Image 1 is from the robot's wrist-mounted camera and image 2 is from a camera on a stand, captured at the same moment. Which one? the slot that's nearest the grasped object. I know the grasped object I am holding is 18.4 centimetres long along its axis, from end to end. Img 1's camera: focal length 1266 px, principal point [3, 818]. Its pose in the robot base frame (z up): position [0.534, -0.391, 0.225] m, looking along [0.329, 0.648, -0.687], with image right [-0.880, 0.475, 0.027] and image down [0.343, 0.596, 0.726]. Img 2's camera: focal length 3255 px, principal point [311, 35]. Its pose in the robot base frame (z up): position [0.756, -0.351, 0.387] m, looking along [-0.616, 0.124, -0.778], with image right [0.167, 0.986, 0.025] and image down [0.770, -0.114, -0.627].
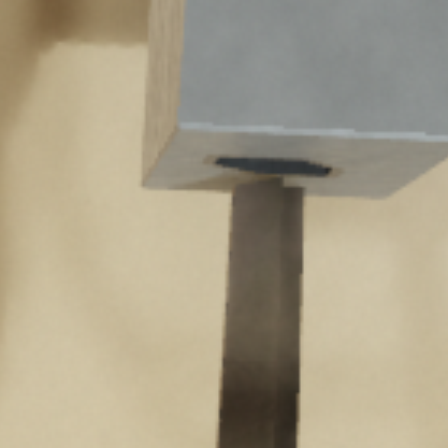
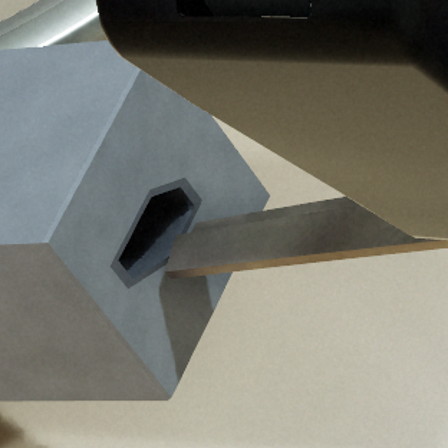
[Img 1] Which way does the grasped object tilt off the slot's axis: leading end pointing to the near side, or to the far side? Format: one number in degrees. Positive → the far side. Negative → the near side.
5

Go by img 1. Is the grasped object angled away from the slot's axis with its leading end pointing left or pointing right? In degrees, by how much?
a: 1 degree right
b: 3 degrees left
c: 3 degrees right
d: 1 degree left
b

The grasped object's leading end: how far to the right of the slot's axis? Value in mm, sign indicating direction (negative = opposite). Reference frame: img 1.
-0.5

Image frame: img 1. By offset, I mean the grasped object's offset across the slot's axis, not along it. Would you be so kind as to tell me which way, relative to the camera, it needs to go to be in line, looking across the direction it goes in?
Toward the camera

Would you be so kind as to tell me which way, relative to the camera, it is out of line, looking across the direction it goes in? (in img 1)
Away from the camera
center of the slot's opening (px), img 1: [273, 167]
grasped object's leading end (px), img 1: [268, 179]
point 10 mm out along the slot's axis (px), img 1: [266, 256]
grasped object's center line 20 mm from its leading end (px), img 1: [262, 348]
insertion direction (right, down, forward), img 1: [0.03, -0.97, -0.26]
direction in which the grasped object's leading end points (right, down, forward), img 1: [0.00, -0.99, -0.16]
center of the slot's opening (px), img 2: [157, 232]
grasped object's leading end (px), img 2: [177, 251]
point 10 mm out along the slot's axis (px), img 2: [222, 230]
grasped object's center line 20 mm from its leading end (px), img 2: [302, 232]
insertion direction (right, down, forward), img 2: [-0.80, 0.07, 0.59]
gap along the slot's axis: 0.5 mm
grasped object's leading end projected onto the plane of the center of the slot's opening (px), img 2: [174, 251]
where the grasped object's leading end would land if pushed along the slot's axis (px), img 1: [268, 174]

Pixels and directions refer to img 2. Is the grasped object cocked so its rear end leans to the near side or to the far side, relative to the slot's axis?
near side

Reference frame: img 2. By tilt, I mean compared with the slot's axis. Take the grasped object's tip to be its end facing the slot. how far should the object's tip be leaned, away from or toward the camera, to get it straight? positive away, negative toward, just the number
-3°
